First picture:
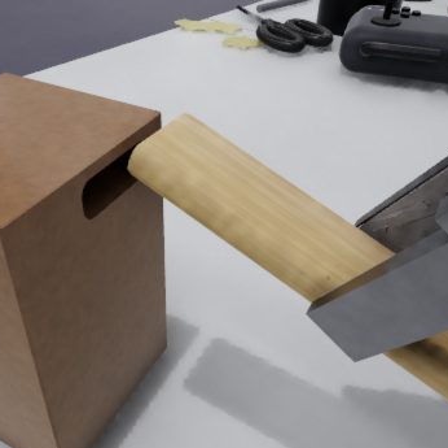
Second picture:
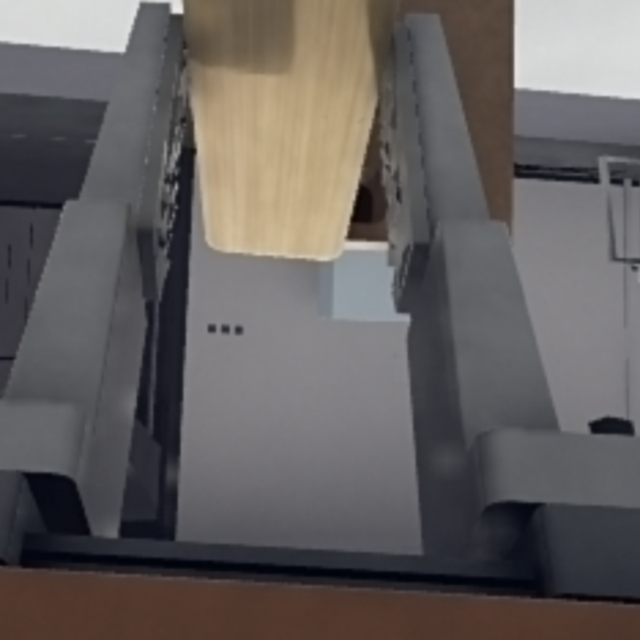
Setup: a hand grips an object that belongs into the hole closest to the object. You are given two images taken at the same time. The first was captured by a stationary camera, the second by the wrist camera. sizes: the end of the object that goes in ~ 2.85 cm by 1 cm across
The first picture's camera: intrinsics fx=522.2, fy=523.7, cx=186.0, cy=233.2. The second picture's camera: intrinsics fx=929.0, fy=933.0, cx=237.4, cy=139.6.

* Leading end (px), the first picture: (156, 139)
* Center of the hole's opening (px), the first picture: (117, 178)
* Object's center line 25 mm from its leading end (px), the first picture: (231, 191)
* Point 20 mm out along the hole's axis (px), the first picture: (180, 198)
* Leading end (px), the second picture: (274, 236)
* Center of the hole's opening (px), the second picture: (319, 193)
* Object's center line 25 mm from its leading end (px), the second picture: (278, 181)
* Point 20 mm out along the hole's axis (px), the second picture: (323, 185)
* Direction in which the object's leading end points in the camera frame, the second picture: [0.01, 0.49, 0.87]
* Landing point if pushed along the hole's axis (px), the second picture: (274, 237)
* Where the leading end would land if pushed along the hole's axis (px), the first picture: (133, 132)

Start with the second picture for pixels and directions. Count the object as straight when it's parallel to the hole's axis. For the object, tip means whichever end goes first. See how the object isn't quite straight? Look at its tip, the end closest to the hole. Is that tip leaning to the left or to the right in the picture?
Left

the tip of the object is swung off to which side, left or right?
left

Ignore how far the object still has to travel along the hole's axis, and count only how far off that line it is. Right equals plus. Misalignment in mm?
-9.7 mm

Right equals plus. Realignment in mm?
9.7 mm

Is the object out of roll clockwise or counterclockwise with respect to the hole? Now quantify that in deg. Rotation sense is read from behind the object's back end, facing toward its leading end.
Clockwise, 2.1°

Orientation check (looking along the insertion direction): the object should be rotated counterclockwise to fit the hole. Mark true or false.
True

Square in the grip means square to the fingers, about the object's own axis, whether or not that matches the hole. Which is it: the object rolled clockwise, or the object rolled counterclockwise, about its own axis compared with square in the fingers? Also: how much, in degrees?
Clockwise, 2.5°

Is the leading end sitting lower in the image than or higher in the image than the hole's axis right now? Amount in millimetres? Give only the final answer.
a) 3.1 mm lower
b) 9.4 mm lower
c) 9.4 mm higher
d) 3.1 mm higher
b

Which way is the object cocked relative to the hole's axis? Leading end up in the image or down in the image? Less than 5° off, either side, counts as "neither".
Down

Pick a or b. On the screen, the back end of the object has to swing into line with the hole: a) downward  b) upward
a

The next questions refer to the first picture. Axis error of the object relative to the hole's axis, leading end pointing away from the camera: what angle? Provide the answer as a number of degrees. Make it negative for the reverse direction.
-12.0

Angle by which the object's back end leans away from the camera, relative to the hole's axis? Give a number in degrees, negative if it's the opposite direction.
12.0

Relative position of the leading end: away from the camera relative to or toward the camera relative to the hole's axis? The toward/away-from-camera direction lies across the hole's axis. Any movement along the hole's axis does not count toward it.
Away
